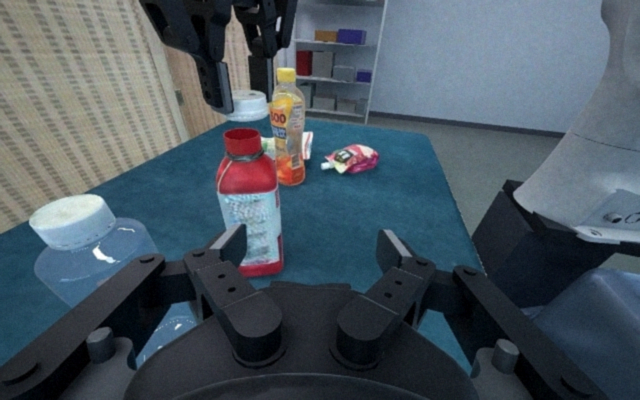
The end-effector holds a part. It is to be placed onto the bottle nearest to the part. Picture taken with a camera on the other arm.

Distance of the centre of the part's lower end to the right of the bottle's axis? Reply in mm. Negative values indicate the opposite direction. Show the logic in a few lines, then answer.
Lower end at [245, 114], bottle at [241, 133]
Gap along the axis ≈ 17.8 mm
Pushed straight on, it lands at [248, 133]
Its miss has a component of 6.3 px to the right
Scale that way ≈ 1.07 px/mm
Offset = 6.3 / 1.07 = 5.9 mm
=> 5.9
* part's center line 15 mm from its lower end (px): [243, 97]
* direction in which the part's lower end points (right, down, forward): [-0.04, 0.80, 0.60]
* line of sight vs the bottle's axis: 71 degrees
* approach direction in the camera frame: [-0.06, 0.81, 0.58]
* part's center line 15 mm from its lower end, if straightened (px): [243, 97]
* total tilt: 1 degree
